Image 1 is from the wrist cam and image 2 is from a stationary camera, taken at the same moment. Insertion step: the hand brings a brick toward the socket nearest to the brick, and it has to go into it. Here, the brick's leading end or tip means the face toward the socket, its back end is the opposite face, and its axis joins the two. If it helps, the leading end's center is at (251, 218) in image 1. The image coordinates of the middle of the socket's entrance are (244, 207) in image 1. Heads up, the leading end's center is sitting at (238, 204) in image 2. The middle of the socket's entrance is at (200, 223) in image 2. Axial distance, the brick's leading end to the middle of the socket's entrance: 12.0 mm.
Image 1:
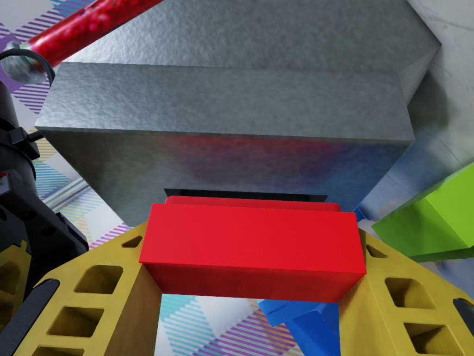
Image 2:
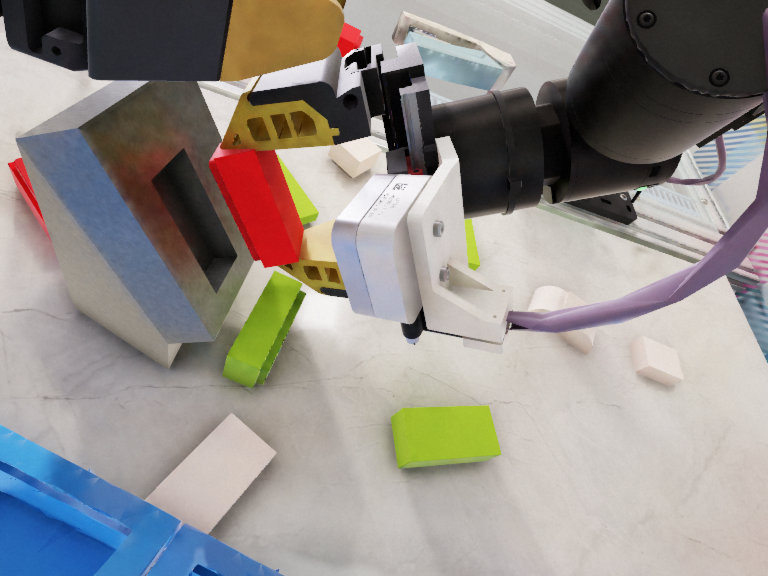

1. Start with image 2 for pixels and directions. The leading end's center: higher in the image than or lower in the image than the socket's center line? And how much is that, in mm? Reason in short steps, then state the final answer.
Leading end at (238, 204), socket at (200, 223)
Gap along the axis ≈ 12.0 mm
Pushed straight in, it lands at (217, 207)
Its miss has a component of 14.6 px up in the image
Scale that way ≈ 2.01 px/mm
Offset = 14.6 / 2.01 = 7.3 mm
Final answer: higher, 7.3 mm

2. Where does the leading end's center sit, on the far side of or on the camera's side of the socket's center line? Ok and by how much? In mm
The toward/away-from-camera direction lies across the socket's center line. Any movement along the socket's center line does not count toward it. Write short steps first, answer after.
Image 2: leading end at (238, 204), socket at (200, 223)
Image 1: leading end at (251, 218), socket at (244, 207)
Let g be the gap along the axis, d the offset away from image 2's camera, and s the offset downward in image 2
s ≈ -7.3 mm
In image 2 it looks 19.9 mm out along the axis: 0.84 g + 0.54 d + 0.01 s = 19.9
In image 1 it looks 3.7 mm out along the axis: 0.92 g - 0.33 d + 0.19 s = 3.7
Solving: g = 12.1 mm, d = 18.2 mm
Final answer: far side, 18.2 mm

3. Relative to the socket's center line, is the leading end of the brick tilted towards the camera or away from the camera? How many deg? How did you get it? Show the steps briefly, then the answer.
Leading end at (238, 204)
20 mm back along its center line: (275, 197)
If it were straight, that would be at (274, 200)
The difference has a component of 1.9 px away from the camera
At about 0.79 px/mm, that's 1.9 / 0.79 = 2.4 mm
Its back end leans asin(2.4 / 20) = 7° that way, so its leading end points towards the camera
Final answer: towards, 7°

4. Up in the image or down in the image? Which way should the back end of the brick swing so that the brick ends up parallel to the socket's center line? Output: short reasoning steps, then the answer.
Leading end at (238, 204)
20 mm back along its center line: (275, 197)
If it were straight, that would be at (274, 200)
The difference has a component of 2.8 px up in the image
At about 1.99 px/mm, that's 2.8 / 1.99 = 1.4 mm
Its back end leans asin(1.4 / 20) = 4° that way, so its leading end points down in the image
Final answer: down

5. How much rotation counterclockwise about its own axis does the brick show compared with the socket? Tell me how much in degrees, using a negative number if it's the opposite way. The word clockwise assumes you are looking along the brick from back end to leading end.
0
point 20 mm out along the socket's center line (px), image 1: (242, 253)
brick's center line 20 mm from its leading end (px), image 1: (249, 272)
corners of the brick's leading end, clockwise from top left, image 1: (164, 194), (342, 202), (324, 237), (176, 230)
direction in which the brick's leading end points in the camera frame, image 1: [0.05, -0.81, 0.58]
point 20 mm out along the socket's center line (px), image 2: (237, 219)
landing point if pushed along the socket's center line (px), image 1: (252, 188)
